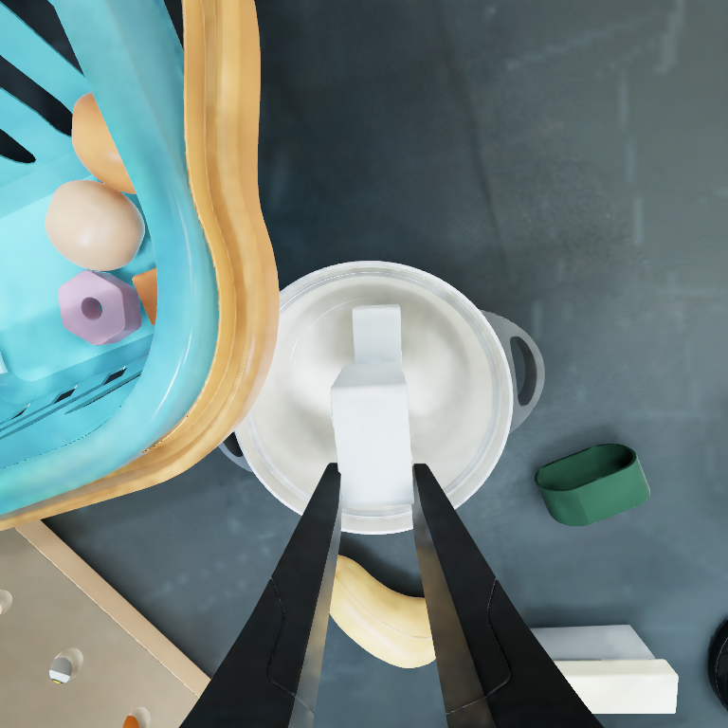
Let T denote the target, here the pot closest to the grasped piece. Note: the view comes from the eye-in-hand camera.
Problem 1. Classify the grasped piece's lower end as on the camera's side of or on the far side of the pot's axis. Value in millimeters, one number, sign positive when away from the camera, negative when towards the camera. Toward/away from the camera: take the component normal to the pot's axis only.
-2

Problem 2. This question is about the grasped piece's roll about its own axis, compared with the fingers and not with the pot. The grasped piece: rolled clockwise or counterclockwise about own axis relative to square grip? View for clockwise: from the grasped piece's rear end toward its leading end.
Counterclockwise

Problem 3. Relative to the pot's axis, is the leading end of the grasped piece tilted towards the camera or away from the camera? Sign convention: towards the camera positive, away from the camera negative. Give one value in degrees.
+1

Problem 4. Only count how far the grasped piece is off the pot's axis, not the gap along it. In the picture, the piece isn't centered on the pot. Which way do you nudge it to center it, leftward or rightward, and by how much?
Leftward, 3 mm

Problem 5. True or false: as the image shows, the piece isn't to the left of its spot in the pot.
True
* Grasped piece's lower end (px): (375, 408)
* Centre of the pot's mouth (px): (367, 407)
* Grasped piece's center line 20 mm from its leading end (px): (374, 427)
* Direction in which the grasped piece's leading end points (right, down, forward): [0.05, -0.19, 0.98]
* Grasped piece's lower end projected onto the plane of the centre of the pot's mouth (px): (375, 404)
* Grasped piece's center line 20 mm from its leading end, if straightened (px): (374, 426)
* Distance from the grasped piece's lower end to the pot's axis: 4 mm
